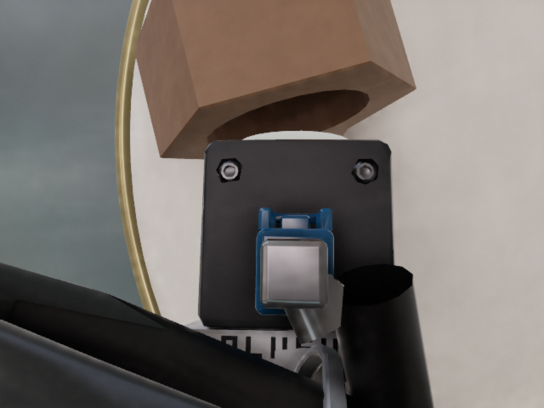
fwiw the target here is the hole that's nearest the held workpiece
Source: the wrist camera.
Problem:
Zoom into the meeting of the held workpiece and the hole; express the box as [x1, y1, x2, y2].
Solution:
[120, 0, 440, 320]
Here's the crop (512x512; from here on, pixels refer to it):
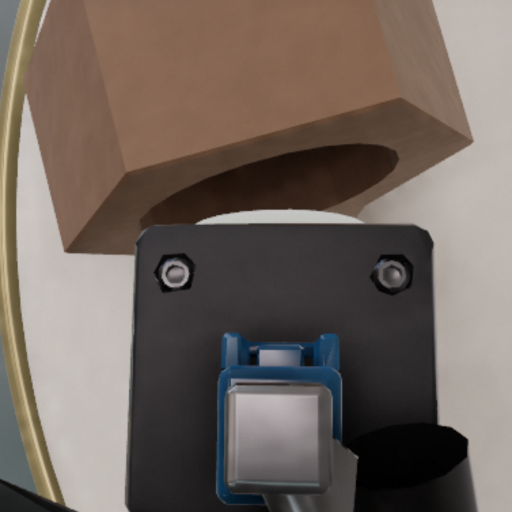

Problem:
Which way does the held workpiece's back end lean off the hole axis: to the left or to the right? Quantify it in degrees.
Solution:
left, 14 deg

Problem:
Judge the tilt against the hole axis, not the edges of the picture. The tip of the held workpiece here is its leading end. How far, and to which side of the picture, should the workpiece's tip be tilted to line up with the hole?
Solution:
14° to the left

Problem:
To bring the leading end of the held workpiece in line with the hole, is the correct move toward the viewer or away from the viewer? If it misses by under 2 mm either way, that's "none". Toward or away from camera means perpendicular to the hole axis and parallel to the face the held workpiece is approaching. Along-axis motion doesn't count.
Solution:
toward

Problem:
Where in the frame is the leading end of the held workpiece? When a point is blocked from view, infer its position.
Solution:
(278, 231)

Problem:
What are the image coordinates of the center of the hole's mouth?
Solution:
(267, 199)

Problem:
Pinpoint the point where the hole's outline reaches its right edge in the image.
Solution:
(398, 162)

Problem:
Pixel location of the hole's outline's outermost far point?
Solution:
(275, 226)

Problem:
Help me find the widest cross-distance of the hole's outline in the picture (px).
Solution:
272 px

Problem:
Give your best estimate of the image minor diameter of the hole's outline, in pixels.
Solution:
67 px

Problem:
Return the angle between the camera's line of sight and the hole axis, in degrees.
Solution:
76 deg

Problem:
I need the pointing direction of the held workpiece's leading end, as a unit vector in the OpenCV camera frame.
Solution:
[0.00, -1.00, 0.08]

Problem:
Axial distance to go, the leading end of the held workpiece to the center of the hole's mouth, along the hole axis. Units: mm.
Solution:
6.1 mm

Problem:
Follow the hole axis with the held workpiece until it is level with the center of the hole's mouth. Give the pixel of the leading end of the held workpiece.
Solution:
(272, 208)

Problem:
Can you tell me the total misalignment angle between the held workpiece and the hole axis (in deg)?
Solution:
14 deg
